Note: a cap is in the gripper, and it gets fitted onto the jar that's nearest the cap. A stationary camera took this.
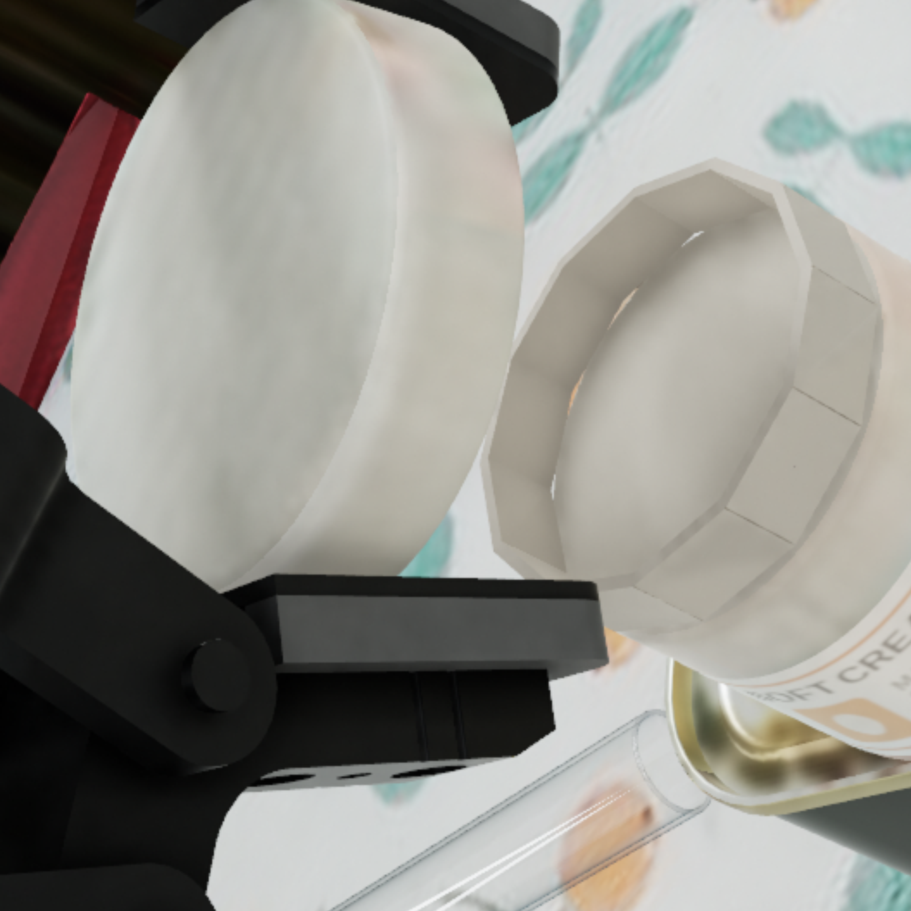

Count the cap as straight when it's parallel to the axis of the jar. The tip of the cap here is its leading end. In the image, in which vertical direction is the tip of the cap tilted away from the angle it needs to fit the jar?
Up

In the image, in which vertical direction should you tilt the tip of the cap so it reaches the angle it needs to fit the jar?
Down

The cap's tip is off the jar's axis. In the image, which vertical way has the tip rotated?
Up

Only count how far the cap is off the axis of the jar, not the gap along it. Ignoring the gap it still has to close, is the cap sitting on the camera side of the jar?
Yes

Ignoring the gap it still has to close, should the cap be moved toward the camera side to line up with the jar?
No

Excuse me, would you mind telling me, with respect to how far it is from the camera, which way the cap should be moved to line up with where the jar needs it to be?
Farther from the camera

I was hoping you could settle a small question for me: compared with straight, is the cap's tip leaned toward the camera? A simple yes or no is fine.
No

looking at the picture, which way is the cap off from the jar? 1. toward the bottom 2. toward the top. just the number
1
